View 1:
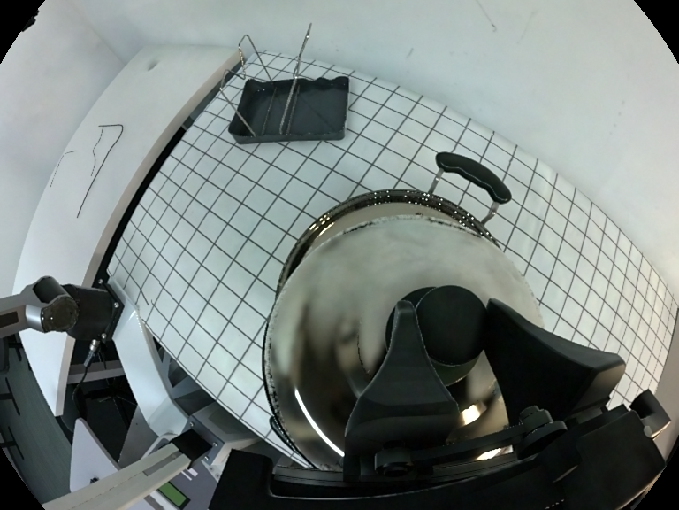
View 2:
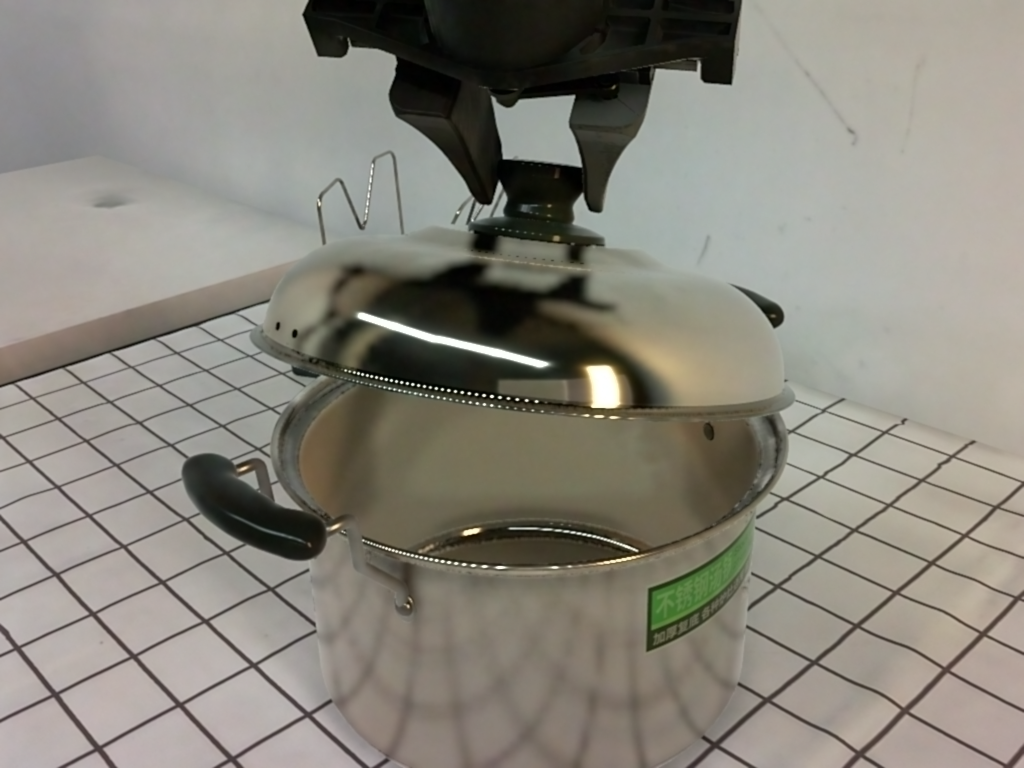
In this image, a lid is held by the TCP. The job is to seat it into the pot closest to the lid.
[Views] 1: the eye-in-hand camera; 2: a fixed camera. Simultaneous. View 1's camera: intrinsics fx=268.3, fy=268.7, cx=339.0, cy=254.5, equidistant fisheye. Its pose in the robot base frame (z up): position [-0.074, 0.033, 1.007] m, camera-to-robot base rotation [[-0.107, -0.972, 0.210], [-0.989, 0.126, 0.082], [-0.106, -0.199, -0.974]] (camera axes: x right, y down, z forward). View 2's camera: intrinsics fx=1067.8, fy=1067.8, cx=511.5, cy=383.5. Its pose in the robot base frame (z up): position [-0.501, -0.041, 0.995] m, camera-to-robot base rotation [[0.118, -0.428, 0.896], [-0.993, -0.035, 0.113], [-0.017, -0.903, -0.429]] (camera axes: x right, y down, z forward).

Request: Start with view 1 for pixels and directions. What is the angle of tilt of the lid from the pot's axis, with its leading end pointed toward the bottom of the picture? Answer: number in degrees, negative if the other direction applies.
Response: 16
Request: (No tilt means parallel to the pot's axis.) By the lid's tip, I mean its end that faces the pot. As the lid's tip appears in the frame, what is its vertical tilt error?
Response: Tip tilted down
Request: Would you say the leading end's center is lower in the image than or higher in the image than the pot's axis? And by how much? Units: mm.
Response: 27.4 mm lower
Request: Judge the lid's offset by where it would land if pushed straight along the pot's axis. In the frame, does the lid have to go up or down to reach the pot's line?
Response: It has to go up in the frame.
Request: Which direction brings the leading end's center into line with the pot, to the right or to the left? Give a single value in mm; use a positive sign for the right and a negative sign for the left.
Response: -4.1
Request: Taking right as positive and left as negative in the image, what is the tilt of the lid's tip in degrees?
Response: -4°
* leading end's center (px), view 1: x=415, y=350
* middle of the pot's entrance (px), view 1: x=402, y=311
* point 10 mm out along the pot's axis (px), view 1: x=403, y=311
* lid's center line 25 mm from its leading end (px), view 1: x=424, y=345
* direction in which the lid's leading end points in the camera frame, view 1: [0.04, 0.47, 0.88]
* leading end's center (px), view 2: x=522, y=358
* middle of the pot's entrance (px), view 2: x=528, y=419
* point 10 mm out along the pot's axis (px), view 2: x=528, y=399
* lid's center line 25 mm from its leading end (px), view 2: x=529, y=297
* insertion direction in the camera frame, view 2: [0.02, 0.90, 0.43]
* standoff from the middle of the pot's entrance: 42.0 mm
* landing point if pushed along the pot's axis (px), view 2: x=524, y=449
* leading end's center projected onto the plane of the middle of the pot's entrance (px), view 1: x=407, y=343
